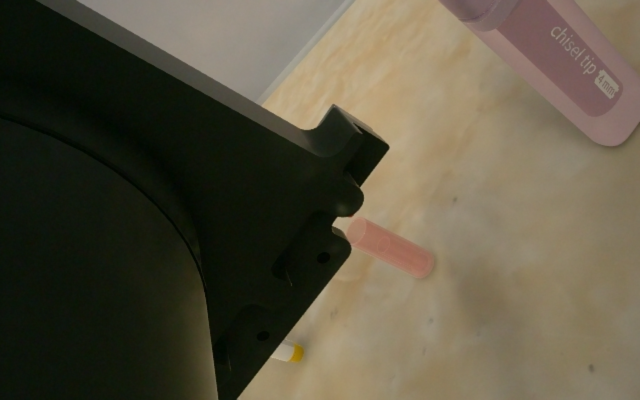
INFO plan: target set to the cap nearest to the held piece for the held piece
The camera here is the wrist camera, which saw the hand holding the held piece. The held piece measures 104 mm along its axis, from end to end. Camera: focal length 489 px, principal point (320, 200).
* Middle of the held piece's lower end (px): (353, 215)
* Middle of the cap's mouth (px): (355, 230)
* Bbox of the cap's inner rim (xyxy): [346, 218, 364, 243]
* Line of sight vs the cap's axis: 55°
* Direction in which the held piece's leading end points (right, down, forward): [0.78, 0.39, 0.49]
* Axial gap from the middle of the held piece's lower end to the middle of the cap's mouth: 3.4 mm
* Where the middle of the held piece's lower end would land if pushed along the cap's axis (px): (359, 218)
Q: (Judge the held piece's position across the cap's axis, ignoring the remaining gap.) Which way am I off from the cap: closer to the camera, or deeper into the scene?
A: Deeper into the scene.
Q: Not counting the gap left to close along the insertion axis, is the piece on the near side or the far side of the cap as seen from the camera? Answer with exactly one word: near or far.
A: far
